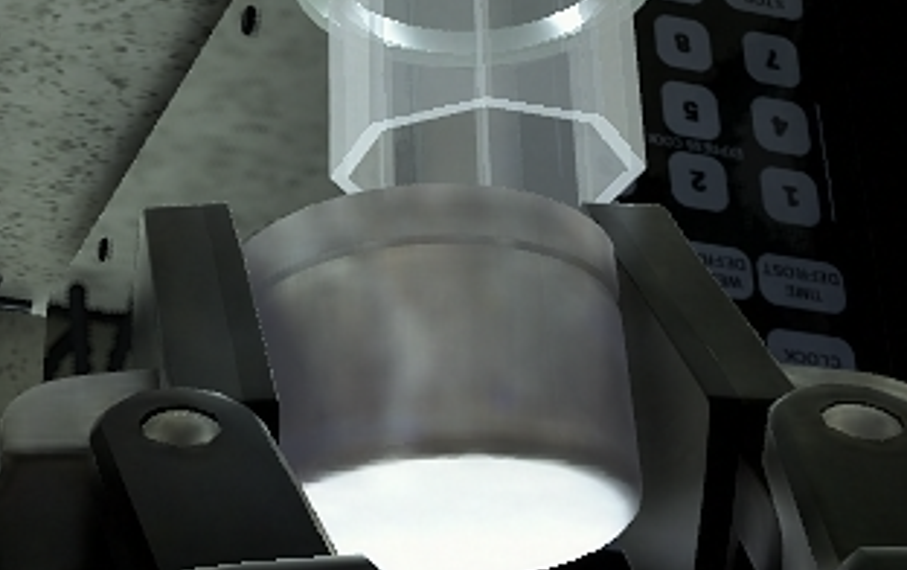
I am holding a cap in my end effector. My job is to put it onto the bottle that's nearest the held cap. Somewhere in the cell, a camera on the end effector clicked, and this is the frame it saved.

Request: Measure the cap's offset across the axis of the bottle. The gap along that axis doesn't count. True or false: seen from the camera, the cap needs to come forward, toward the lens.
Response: False
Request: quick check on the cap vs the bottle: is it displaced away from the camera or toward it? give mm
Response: toward the camera, 3.5 mm
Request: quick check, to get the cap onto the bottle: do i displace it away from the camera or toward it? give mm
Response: away from the camera, 3.5 mm
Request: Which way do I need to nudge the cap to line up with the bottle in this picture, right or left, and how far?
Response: Right, 6.0 mm
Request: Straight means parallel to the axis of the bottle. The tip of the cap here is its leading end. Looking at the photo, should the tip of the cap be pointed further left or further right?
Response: It should be pointed further right.
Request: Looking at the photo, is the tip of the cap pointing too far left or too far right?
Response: It's pointing too far left.
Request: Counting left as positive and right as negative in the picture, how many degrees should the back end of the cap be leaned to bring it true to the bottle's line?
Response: 3°
